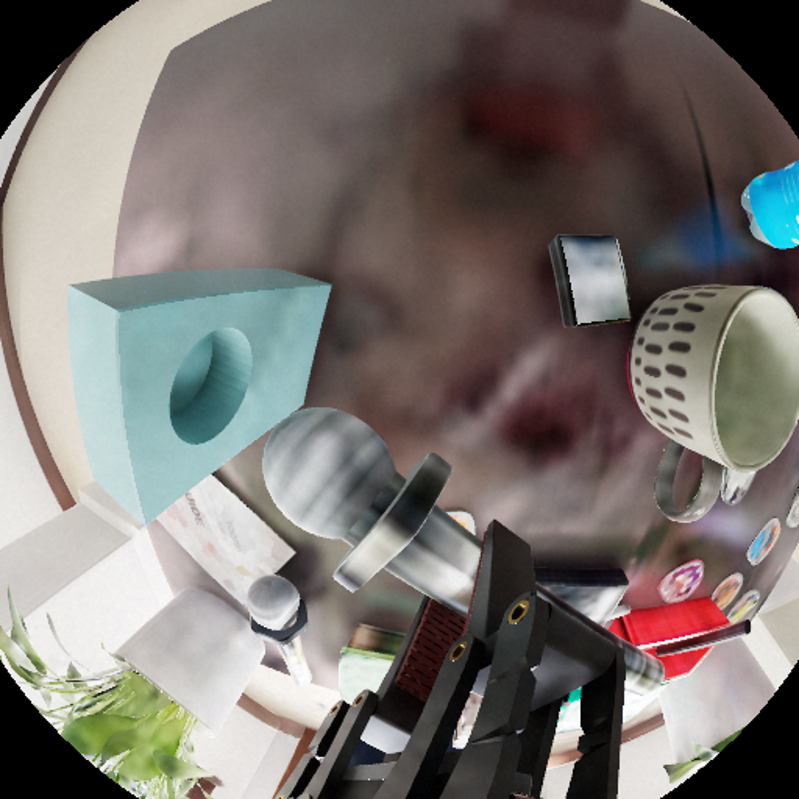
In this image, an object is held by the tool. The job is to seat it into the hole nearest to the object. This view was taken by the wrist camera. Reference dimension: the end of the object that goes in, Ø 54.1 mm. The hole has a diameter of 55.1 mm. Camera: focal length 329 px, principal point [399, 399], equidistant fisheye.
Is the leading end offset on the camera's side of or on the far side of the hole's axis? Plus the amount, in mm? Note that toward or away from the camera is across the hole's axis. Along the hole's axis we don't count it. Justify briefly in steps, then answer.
Leading end at [278, 428], hole at [214, 387]
Gap along the axis ≈ 30.1 mm
Pushed straight in, it lands at [229, 403]
Its miss has a component of 20.1 px away from the camera
Scale that way ≈ 1.17 px/mm
Offset = 20.1 / 1.17 = 17.2 mm
Answer: far side, 17.2 mm
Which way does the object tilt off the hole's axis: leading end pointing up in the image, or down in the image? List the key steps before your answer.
Leading end at [278, 428]
50 mm back along its center line: [363, 500]
If it were straight, that would be at [378, 474]
The difference has a component of 30.4 px down in the image
At about 2.3 px/mm, that's 30.4 / 2.3 = 13.2 mm
Its back end leans asin(13.2 / 50) = 15° that way, so its leading end points up in the image
Answer: up
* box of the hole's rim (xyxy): [169, 327, 252, 444]
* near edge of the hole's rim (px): [179, 367]
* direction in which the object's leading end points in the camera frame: [-0.79, -0.61, 0.11]
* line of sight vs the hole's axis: 54 degrees
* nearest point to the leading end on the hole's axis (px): [267, 414]
